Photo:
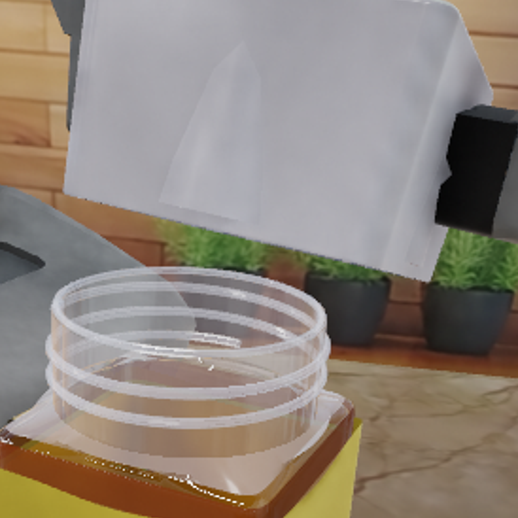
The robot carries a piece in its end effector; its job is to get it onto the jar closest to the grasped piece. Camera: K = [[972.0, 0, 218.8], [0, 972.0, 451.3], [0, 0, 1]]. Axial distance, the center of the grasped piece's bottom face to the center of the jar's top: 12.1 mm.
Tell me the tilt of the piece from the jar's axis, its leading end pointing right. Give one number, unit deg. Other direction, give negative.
-10

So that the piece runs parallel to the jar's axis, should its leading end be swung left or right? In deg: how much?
right, 10°

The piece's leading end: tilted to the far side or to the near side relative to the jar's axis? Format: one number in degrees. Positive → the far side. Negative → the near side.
-14

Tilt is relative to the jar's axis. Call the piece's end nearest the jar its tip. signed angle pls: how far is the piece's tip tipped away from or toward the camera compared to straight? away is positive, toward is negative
-14°
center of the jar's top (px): (190, 303)
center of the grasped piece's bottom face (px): (261, 241)
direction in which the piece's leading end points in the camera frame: [-0.23, 0.95, 0.21]
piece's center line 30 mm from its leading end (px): (305, 56)
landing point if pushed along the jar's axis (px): (255, 311)

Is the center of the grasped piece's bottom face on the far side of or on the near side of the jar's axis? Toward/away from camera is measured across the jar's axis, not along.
near side

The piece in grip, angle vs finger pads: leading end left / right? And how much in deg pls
right, 1°
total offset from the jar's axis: 12 mm
